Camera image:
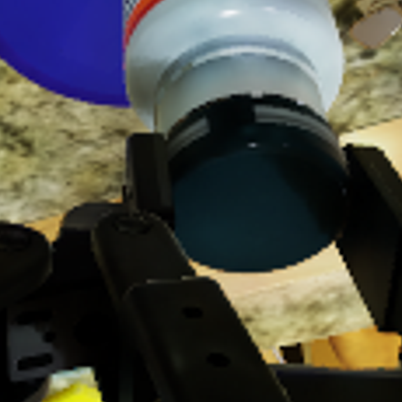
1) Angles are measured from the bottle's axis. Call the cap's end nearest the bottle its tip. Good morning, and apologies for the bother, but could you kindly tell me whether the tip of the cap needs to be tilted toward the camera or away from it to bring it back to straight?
Toward

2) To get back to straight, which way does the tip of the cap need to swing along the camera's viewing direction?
Toward the camera

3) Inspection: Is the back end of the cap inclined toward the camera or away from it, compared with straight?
The back end is inclined 4° toward the camera.
